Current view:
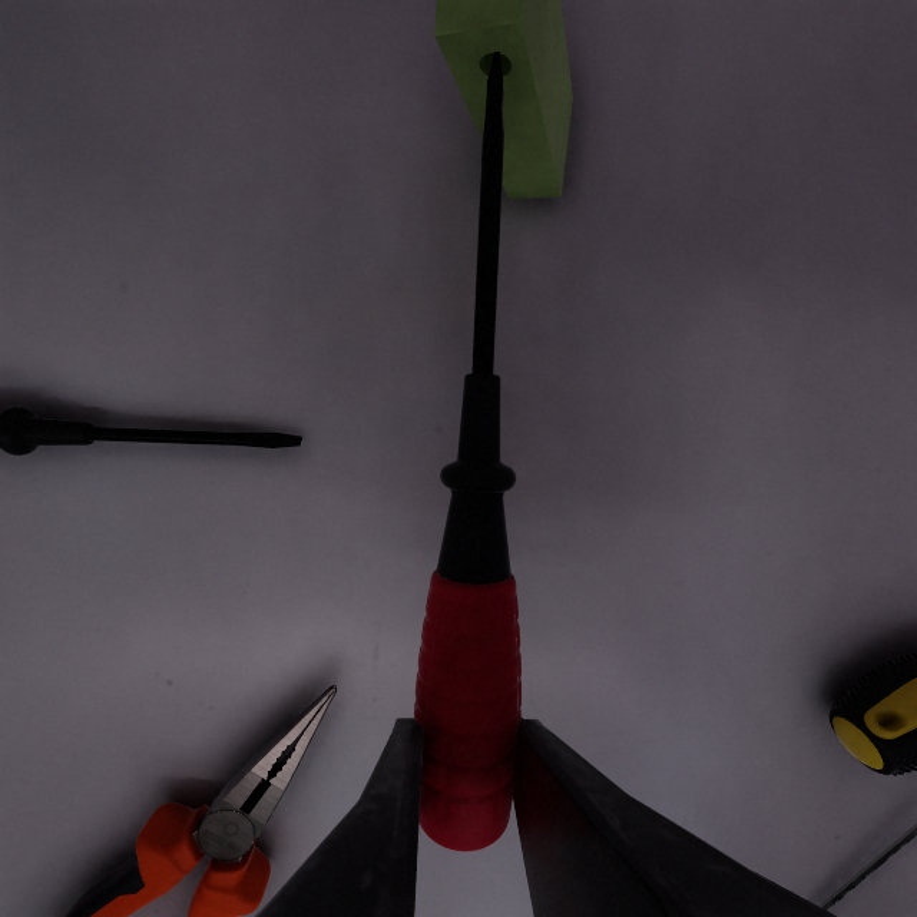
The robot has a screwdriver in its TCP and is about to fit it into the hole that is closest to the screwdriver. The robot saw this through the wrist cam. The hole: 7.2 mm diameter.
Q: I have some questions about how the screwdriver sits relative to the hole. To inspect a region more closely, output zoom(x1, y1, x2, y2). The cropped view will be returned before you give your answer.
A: zoom(370, 0, 640, 270)
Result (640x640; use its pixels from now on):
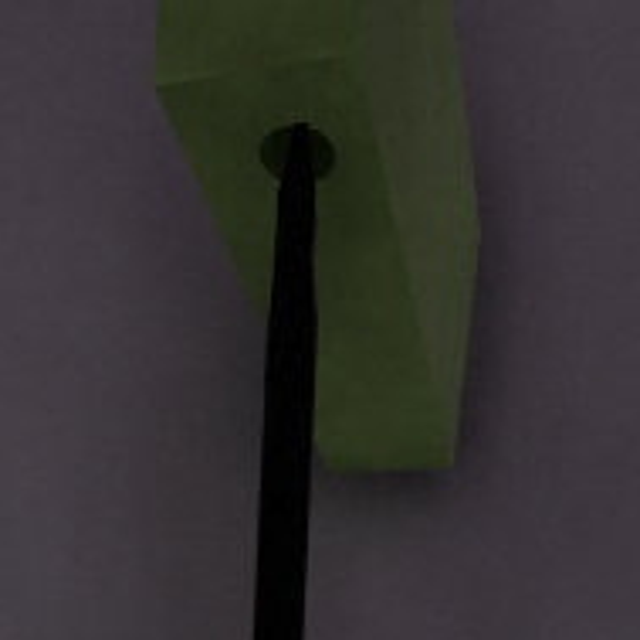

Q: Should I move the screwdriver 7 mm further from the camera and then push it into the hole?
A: Not yet. Tilt the screwdriver's back end 4 degrees to the left, pivoting on its leading end. Then make that move, and push it straight in.
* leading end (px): (301,127)
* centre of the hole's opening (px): (297,155)
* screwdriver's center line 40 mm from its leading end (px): (280,598)
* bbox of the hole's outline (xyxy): [259, 125, 335, 184]
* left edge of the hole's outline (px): (259,151)
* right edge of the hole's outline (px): (335,160)
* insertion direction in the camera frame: [0.10, -0.99, -0.08]
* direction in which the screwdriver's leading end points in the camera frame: [0.04, -1.00, -0.05]
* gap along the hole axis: 3 mm
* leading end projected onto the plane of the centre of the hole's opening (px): (304,96)
